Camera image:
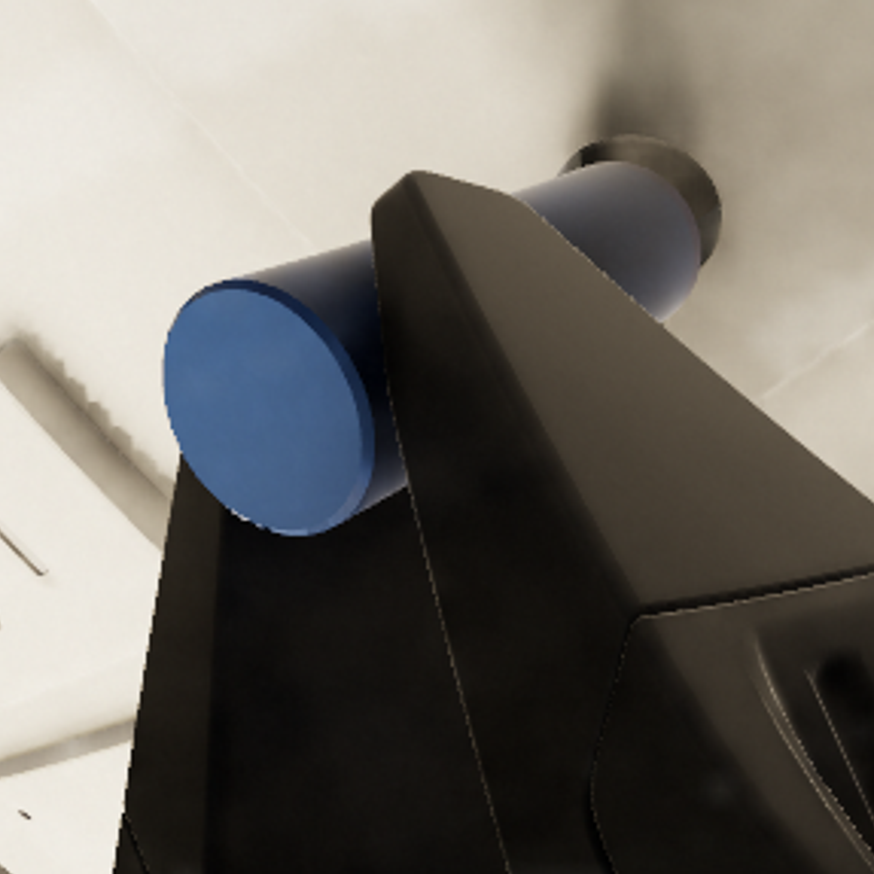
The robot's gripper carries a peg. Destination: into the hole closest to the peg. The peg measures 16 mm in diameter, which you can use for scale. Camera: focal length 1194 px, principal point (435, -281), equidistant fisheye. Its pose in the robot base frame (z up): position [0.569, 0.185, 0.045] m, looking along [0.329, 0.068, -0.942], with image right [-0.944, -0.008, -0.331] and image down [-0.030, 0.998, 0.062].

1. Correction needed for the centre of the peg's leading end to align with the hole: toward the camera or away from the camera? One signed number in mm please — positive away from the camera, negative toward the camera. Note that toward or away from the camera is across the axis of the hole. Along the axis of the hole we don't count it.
+0.4
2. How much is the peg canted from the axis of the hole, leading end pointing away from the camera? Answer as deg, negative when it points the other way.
+8
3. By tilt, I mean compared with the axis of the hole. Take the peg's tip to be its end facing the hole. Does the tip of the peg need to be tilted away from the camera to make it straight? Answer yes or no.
no
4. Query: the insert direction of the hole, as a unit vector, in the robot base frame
[0.00, 0.00, -1.00]
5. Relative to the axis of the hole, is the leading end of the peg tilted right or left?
Right
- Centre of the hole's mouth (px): (633, 215)
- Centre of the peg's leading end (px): (620, 245)
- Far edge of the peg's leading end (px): (585, 316)
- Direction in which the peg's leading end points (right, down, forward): [0.55, 0.17, 0.82]
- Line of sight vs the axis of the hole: 29°
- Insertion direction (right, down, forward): [0.33, -0.06, 0.94]
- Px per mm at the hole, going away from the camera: 9.0
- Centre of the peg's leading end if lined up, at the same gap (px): (619, 249)
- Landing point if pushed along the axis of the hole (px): (634, 212)
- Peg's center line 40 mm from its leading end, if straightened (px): (490, 529)
